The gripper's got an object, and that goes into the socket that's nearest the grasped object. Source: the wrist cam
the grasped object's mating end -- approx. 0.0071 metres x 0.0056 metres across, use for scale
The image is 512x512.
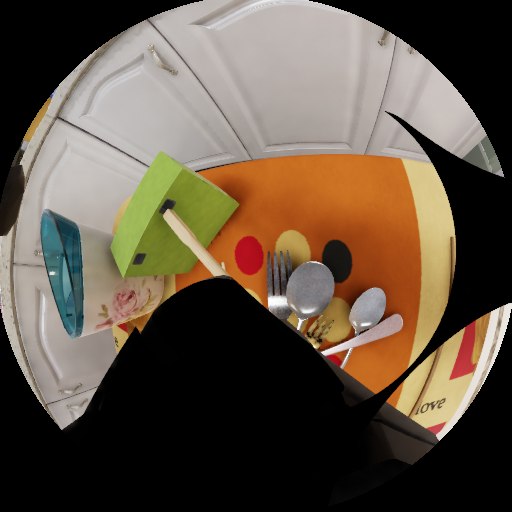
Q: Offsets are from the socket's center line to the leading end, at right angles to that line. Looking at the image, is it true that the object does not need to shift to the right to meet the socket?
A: No

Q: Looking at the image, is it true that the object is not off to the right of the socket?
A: Yes

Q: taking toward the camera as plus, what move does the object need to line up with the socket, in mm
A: -2 mm
